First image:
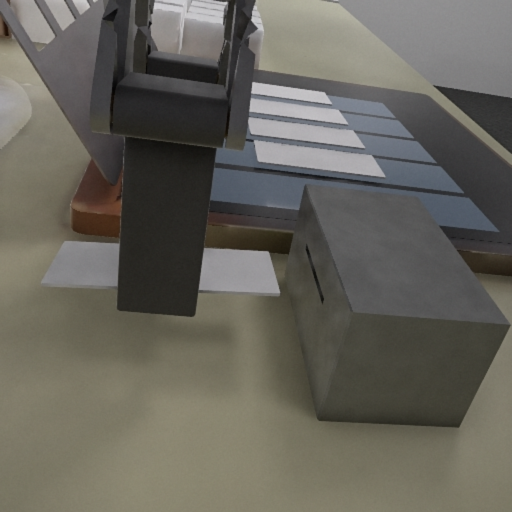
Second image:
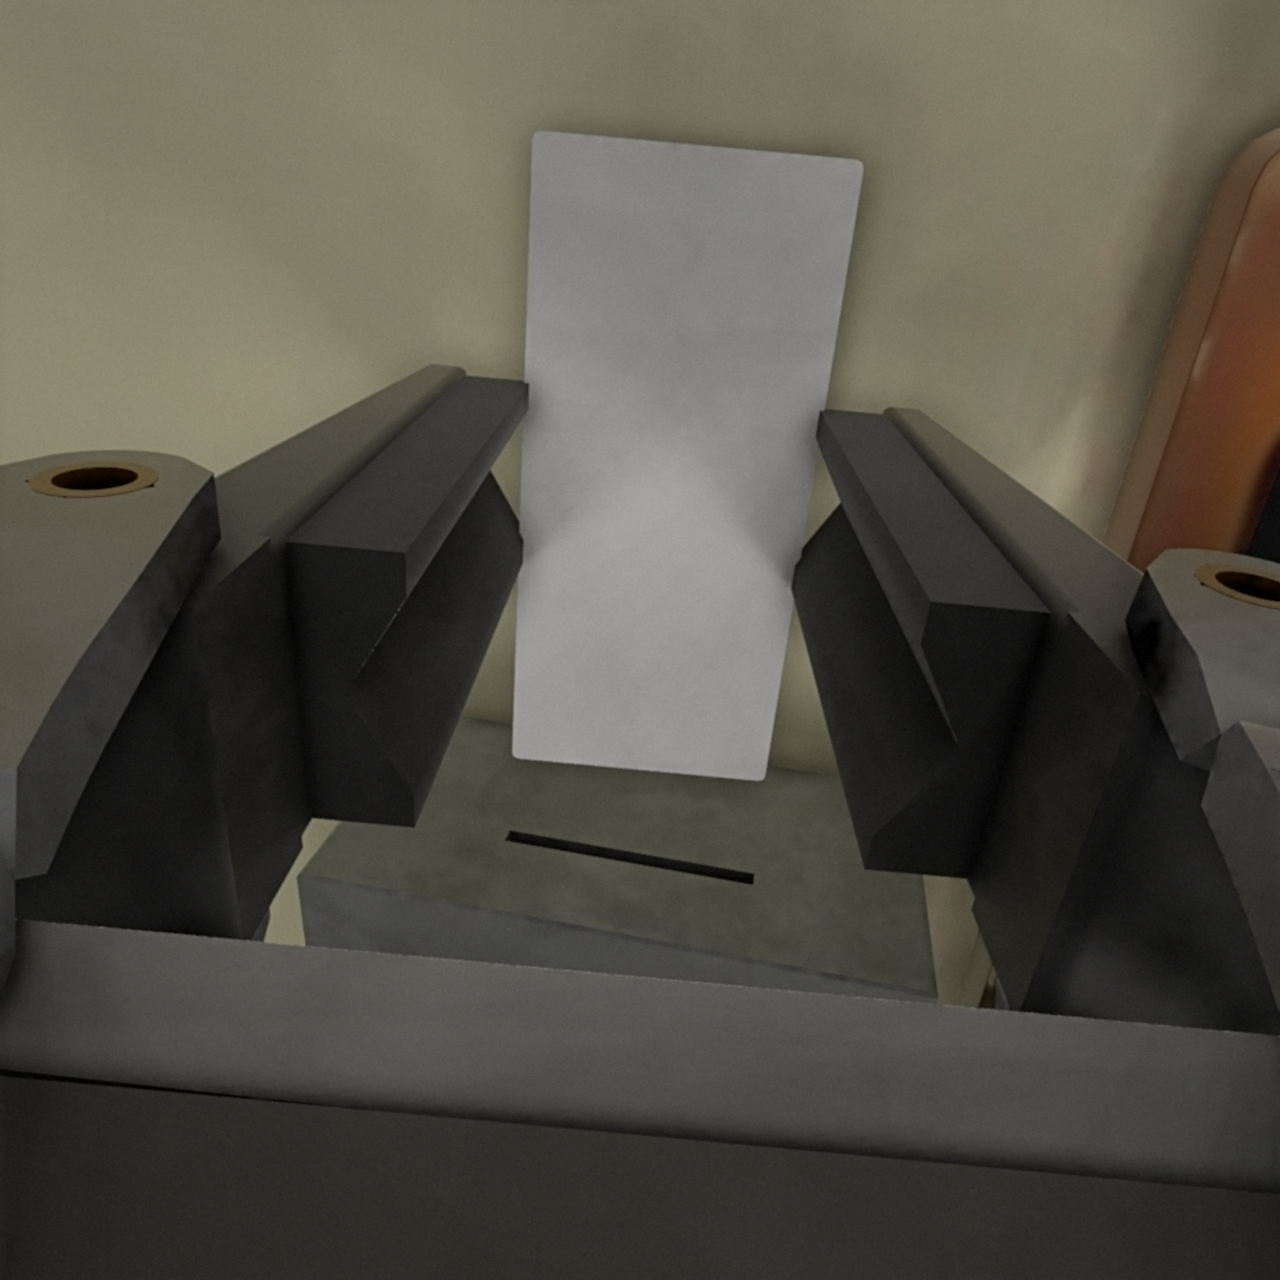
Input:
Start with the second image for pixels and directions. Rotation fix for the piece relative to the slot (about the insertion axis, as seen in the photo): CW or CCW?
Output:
CW

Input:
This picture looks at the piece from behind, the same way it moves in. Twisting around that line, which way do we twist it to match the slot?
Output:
Clockwise.

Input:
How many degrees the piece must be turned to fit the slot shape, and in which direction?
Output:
8.3° clockwise

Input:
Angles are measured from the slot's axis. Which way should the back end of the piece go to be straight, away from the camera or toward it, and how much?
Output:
Toward the camera, 3.0 degrees.

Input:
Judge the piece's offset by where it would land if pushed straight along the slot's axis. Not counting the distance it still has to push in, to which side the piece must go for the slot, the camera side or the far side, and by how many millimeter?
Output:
To the camera side, 2 mm.

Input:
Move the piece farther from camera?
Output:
No

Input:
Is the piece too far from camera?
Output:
Yes
